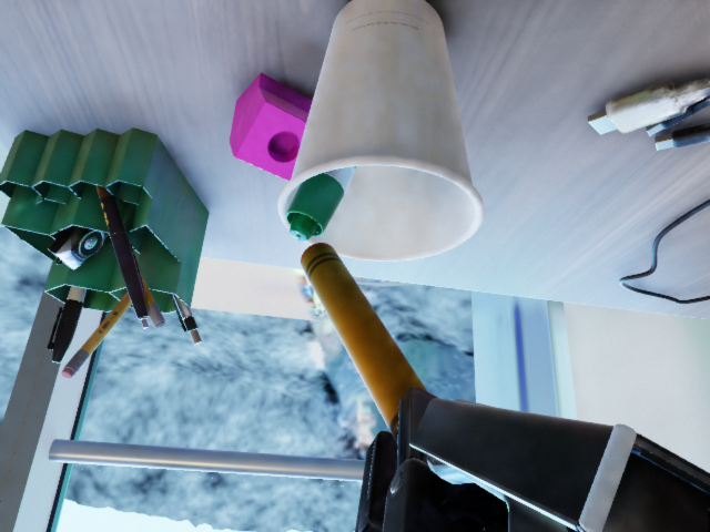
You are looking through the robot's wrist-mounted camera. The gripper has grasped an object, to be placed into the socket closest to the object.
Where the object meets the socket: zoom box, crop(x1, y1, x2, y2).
crop(110, 80, 430, 400)
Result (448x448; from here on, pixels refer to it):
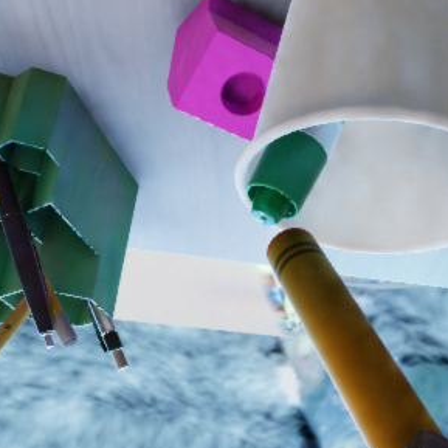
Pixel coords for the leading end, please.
(290, 248)
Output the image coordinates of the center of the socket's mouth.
(244, 94)
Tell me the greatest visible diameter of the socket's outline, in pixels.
47
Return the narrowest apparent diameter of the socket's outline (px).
43
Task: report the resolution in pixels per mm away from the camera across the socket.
2.2
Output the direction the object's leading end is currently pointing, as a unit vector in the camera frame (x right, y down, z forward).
[-0.37, -0.54, 0.76]
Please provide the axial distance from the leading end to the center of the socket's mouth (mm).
101.8
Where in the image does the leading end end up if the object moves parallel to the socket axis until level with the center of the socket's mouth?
(228, 101)
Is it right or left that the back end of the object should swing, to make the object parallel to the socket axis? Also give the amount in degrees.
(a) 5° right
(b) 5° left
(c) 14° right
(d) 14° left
b
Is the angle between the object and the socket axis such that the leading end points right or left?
left
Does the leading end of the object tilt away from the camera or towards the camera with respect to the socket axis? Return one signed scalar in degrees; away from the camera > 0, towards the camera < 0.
2
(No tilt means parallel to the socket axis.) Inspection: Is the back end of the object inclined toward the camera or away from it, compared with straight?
The back end is inclined 2° toward the camera.
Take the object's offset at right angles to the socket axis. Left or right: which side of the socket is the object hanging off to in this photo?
left
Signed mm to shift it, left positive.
-7.0 mm
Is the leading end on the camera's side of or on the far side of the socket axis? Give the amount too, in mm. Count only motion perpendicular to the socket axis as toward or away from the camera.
0.1 mm to the far side
